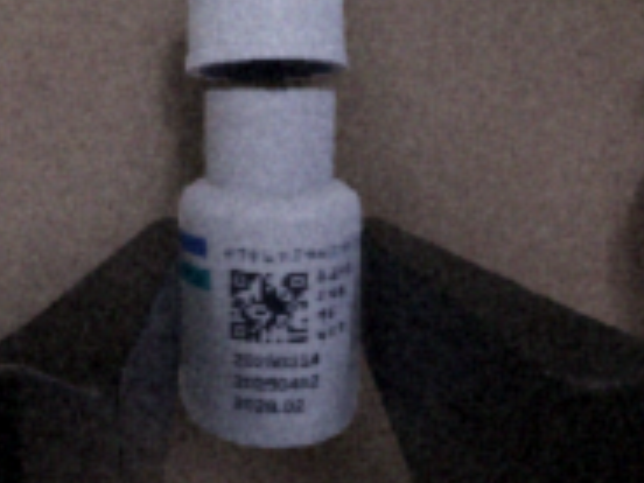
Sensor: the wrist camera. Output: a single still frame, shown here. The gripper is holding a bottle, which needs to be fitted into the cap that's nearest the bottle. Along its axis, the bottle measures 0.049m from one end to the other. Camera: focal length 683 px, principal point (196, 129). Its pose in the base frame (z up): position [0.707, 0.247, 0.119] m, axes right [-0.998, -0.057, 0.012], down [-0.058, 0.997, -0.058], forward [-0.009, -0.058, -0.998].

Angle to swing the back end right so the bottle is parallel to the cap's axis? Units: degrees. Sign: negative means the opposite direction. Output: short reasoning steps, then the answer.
Leading end at (269, 90)
30 mm back along its center line: (268, 289)
If it were straight, that would be at (273, 296)
The difference has a component of 4.5 px left
At about 6.78 px/mm, that's 4.5 / 6.78 = 0.7 mm
Its back end leans asin(0.7 / 30) = 1° that way, so its leading end points right
Final answer: 1
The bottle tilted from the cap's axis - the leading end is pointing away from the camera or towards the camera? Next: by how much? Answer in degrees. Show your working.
If it were straight, the bottle would be seen about 84° from end-on
It's seen about 92° from end-on
Its back end leans 92 - 84 = 8° away from the camera, so its leading end points towards the camera
Final answer: towards, 8°
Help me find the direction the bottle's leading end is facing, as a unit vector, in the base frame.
[0.06, -0.99, 0.14]
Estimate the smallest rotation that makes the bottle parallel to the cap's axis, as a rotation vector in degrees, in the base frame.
[8, 1, 0]
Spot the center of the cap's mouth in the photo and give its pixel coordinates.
(265, 70)
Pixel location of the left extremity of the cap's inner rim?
(197, 72)
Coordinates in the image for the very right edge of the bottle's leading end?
(334, 90)
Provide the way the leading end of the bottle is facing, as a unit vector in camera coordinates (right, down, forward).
[-0.01, -1.00, -0.08]
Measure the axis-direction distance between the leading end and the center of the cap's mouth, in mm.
3.6 mm
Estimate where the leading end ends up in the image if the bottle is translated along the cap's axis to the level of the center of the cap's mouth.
(268, 66)
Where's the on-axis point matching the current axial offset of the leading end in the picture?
(266, 94)
